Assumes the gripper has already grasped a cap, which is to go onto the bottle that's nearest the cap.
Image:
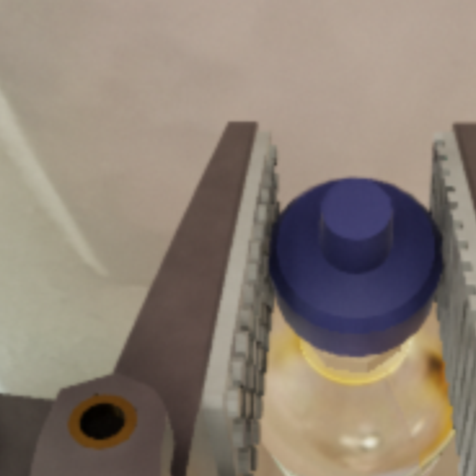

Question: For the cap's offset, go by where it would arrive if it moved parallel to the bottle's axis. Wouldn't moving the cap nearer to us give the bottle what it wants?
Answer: No
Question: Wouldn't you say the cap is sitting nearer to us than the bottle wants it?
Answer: Yes
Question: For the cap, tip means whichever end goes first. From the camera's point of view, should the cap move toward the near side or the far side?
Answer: Toward the far side.
